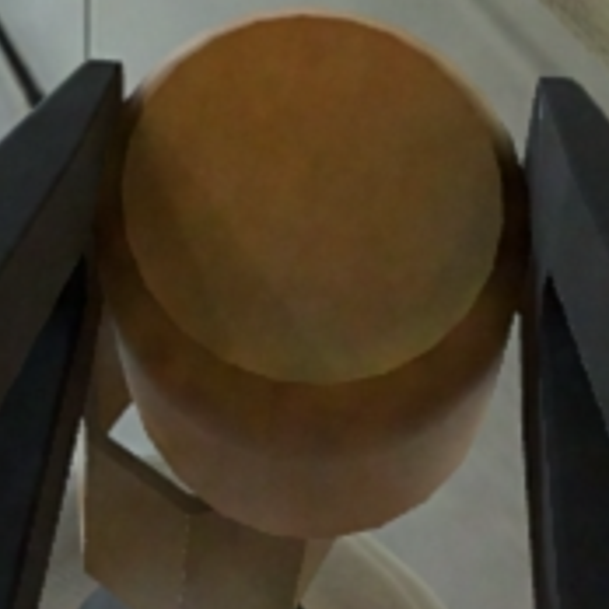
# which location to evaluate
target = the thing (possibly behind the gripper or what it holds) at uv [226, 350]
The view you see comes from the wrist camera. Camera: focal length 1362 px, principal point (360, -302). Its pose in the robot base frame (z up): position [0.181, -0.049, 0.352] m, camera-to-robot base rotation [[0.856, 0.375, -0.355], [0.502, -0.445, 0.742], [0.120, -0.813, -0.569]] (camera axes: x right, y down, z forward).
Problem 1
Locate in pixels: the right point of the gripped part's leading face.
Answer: (499, 353)

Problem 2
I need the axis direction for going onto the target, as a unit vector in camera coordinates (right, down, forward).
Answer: [-0.12, 0.81, 0.57]

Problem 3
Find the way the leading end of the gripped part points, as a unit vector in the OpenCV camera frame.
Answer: [-0.09, 0.70, 0.71]

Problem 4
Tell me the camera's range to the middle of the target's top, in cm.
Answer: 13.9 cm

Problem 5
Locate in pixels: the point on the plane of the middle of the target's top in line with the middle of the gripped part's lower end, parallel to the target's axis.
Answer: (306, 354)

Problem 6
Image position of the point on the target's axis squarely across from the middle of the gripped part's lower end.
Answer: (229, 322)

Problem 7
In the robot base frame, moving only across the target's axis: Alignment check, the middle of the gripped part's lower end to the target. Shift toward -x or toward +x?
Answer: -x

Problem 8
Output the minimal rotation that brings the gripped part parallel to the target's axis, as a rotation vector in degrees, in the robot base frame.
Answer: [-10, -4, 0]

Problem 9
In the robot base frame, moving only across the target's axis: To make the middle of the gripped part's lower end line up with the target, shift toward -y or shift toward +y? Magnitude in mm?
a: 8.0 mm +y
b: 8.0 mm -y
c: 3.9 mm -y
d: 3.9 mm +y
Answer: c

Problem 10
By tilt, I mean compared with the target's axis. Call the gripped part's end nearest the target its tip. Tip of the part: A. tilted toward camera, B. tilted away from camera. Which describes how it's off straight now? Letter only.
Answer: B

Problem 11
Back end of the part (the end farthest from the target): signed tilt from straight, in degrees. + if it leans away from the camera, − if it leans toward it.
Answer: -10.6°

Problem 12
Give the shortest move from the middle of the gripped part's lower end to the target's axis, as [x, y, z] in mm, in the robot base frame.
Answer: [-6.3, -3.9, 0.0]

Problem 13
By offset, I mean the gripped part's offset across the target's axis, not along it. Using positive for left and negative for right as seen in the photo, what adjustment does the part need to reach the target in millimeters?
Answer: +7.3 mm

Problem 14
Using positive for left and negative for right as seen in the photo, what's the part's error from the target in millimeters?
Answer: -7.3 mm

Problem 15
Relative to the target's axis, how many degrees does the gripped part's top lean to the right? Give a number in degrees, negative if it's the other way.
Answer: -1.0

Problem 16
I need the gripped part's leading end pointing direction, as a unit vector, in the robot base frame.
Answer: [-0.06, 0.17, -0.98]
